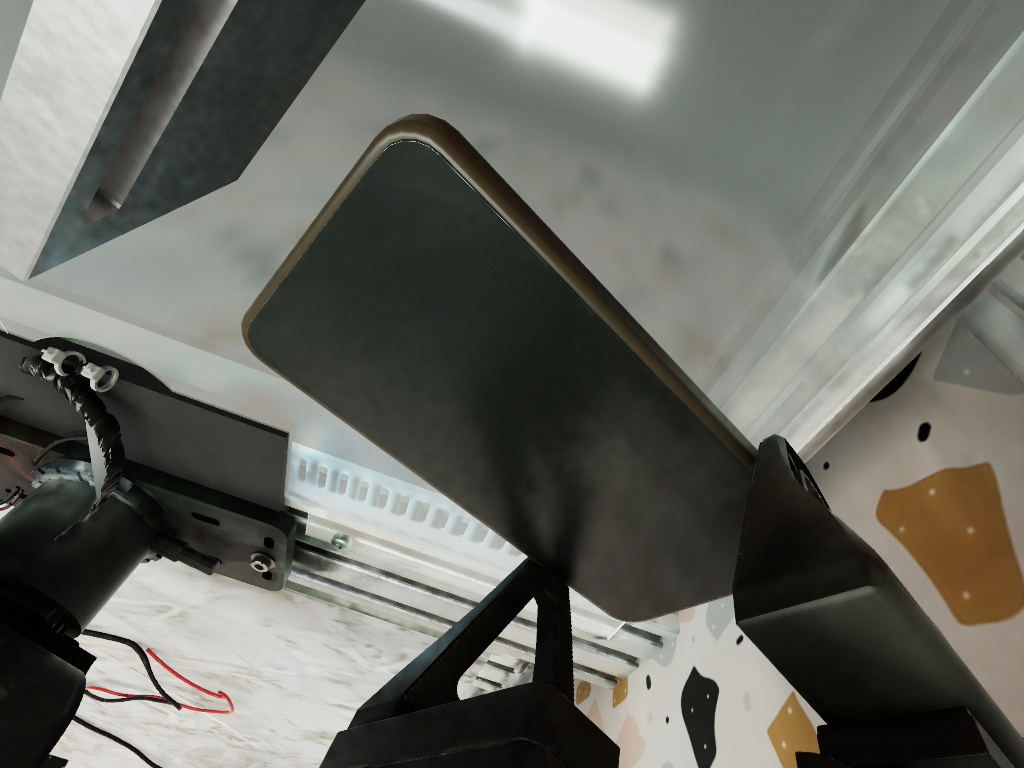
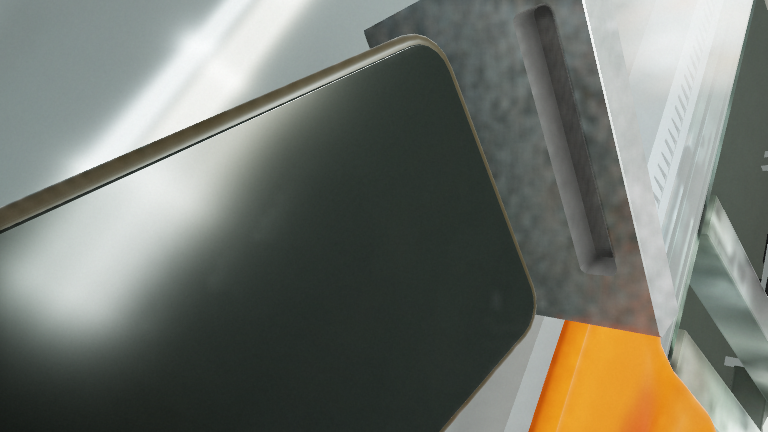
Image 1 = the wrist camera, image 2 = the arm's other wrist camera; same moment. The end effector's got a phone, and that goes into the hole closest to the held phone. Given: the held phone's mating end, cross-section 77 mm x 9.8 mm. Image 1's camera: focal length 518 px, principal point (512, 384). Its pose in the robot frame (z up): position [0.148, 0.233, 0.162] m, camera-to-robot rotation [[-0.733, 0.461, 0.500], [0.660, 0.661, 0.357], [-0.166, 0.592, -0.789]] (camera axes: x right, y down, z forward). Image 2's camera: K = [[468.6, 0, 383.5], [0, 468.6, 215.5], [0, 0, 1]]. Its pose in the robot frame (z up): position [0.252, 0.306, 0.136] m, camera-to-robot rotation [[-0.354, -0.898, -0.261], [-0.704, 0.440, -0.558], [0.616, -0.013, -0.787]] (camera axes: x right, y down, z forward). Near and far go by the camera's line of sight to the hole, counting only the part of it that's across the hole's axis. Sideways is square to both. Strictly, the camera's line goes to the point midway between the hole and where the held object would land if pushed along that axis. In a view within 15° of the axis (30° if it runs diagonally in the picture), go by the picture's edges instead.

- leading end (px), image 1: (307, 230)
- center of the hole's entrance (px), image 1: (171, 86)
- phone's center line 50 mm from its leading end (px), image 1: (475, 375)
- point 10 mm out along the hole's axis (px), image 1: (218, 131)
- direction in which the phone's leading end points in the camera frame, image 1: [-0.70, -0.62, -0.34]
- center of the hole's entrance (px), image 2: (567, 152)
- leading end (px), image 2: (483, 184)
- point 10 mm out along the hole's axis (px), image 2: (549, 166)
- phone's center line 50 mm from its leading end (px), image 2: (326, 306)
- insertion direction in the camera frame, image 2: [0.70, -0.44, 0.56]
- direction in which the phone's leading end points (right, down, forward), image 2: [0.70, -0.49, 0.53]
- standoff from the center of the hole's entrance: 32.3 mm
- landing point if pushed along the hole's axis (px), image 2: (551, 138)
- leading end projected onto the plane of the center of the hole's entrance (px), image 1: (173, 102)
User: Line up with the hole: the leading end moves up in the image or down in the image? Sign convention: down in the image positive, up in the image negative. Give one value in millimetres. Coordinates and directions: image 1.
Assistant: -1.8
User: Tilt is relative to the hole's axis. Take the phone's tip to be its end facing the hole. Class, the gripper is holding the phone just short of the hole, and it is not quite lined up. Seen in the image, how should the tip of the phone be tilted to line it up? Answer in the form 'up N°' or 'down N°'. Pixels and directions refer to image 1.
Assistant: up 3°
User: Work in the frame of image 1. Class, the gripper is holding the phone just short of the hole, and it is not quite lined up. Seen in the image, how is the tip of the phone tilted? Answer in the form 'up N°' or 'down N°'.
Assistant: down 3°
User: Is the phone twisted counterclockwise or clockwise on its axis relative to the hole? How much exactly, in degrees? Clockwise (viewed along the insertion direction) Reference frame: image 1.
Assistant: counterclockwise, 1°
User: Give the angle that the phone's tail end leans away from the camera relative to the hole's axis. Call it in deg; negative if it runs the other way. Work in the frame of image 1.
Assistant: -1
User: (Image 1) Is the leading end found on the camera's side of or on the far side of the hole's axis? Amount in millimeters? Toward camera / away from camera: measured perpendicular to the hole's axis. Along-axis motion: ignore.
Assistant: far side, 5.7 mm
